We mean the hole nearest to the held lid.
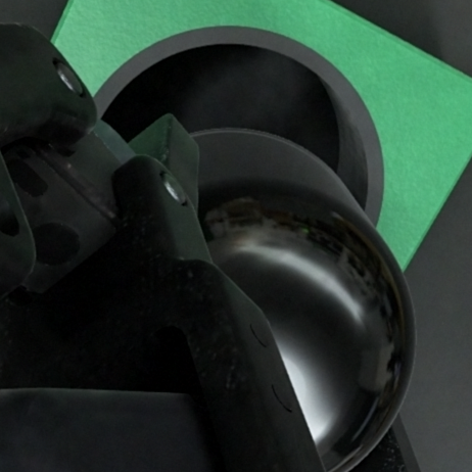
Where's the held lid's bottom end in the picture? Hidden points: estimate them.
(227, 271)
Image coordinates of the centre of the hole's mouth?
(227, 189)
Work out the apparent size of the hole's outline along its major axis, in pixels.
286 px
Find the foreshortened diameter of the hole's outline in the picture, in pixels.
276 px
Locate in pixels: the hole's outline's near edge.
(188, 49)
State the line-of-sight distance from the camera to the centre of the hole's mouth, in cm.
20.8 cm
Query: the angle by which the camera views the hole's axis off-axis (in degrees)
16°
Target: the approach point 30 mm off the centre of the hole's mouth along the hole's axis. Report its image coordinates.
(242, 236)
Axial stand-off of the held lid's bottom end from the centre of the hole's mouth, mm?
10.0 mm
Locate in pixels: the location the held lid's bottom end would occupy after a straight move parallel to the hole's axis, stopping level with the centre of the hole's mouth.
(222, 254)
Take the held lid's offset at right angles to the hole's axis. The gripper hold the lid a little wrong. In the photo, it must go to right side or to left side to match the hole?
Right side
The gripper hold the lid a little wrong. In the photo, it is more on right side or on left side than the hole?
Left side
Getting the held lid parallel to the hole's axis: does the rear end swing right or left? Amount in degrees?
0°
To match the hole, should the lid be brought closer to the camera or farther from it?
Closer
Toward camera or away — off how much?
12.1 mm away from the camera.
